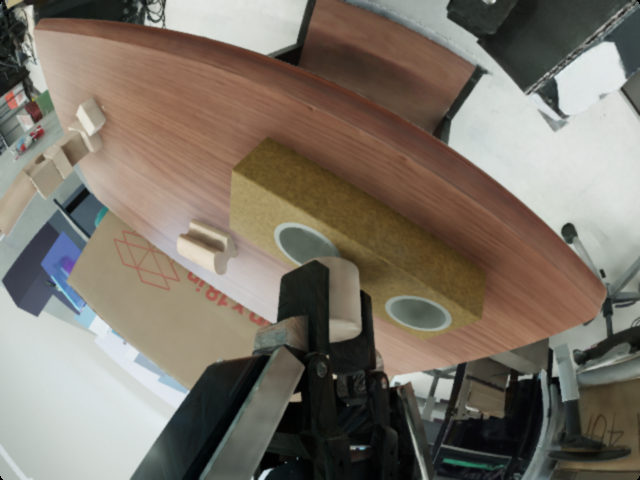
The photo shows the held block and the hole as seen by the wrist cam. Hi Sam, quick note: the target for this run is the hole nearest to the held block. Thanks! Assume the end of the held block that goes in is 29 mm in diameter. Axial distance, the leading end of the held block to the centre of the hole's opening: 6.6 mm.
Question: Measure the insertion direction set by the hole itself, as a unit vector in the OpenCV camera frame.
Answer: [0.42, -0.72, 0.56]
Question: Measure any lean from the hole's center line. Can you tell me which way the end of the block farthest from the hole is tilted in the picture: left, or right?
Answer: Right
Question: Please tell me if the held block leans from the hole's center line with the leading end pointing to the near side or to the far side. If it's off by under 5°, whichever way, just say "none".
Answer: Far side
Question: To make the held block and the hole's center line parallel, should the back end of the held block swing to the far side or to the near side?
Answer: Far side
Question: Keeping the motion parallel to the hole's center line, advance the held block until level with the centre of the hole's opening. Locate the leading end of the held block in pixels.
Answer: (333, 262)
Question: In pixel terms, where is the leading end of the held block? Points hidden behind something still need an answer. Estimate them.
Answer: (328, 273)
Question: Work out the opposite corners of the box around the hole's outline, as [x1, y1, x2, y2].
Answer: [279, 227, 336, 270]
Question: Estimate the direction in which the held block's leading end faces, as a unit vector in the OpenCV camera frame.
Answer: [0.02, -0.78, 0.63]
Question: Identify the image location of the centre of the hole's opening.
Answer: (306, 250)
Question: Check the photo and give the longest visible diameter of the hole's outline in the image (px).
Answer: 64
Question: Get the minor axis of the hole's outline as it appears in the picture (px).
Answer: 32
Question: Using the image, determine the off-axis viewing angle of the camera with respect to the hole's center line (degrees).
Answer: 59
